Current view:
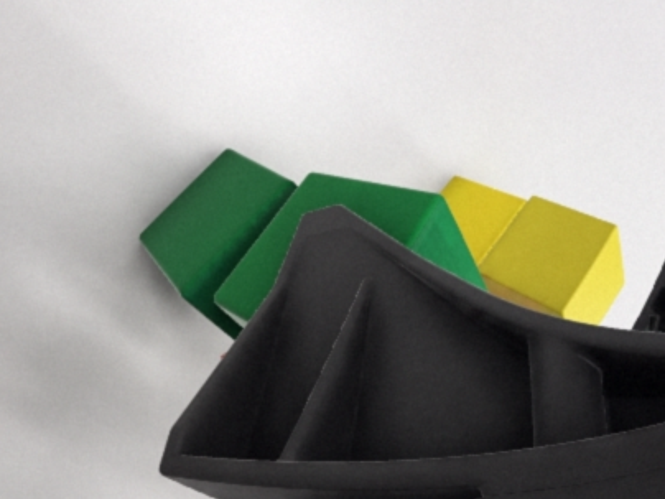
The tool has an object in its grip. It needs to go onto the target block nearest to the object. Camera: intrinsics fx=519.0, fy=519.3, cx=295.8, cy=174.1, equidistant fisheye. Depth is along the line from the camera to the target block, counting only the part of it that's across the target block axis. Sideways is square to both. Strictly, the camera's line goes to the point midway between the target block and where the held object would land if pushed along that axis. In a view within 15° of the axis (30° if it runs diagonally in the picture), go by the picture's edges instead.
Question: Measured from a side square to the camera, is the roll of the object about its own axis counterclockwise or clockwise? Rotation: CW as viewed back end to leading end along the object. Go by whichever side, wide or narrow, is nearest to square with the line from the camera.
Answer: clockwise
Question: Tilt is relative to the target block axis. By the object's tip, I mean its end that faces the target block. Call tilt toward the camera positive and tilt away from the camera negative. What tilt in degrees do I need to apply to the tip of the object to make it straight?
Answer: -2°
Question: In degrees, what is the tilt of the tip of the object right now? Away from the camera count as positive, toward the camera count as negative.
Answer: -2°
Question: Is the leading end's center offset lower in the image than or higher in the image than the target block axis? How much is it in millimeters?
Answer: higher, 5.5 mm
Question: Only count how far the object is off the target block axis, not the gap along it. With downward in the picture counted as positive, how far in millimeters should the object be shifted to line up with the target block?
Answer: +5.5 mm
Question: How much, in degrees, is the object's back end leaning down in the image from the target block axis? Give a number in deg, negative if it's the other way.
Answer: -12
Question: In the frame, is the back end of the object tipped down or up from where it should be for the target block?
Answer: up
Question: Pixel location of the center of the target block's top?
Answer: (281, 283)
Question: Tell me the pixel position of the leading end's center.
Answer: (302, 278)
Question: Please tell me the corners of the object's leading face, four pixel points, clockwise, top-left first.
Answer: (308, 168), (374, 262), (297, 374), (208, 297)
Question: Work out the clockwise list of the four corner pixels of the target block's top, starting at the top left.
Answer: (294, 181), (363, 270), (271, 369), (181, 296)
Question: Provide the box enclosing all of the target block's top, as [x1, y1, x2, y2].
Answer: [181, 181, 363, 369]
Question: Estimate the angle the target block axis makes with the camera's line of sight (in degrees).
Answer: 41°
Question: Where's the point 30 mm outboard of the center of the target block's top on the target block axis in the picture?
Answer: (334, 326)
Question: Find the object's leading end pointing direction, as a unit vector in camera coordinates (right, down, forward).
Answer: [-0.65, -0.11, 0.75]
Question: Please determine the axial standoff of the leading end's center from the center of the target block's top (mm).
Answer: 6.5 mm
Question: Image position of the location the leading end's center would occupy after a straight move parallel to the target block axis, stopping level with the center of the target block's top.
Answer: (292, 270)
